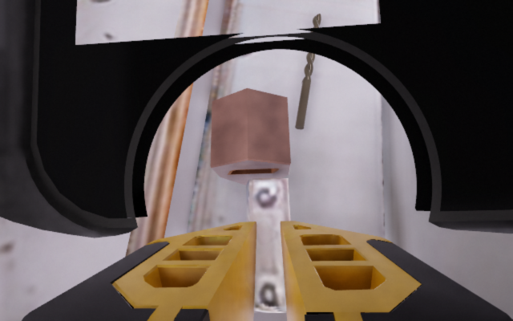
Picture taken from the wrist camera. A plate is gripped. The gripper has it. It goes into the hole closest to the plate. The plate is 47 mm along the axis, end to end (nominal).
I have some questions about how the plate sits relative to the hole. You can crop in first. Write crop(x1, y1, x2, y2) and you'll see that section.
crop(160, 101, 380, 321)
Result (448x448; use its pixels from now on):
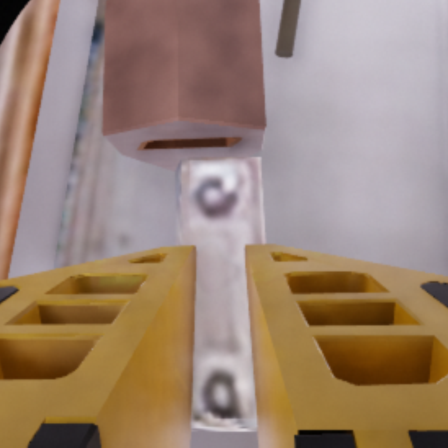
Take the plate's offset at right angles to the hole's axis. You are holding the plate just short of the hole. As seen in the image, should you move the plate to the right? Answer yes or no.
No
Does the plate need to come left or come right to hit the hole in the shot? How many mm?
Left, 5.6 mm
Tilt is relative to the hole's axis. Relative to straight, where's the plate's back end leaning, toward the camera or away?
It's leaning toward the camera.
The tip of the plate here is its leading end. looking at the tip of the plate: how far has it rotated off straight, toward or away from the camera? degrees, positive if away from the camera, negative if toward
+6°
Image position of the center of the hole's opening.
(187, 143)
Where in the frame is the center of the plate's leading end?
(216, 159)
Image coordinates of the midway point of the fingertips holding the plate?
(219, 272)
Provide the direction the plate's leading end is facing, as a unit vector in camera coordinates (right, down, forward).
[-0.02, -0.93, 0.36]
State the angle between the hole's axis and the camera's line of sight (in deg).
77°
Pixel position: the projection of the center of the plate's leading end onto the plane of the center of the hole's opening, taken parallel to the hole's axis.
(216, 143)
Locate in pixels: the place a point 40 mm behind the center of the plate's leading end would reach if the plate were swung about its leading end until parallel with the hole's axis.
(223, 385)
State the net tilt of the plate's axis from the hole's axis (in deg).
6°
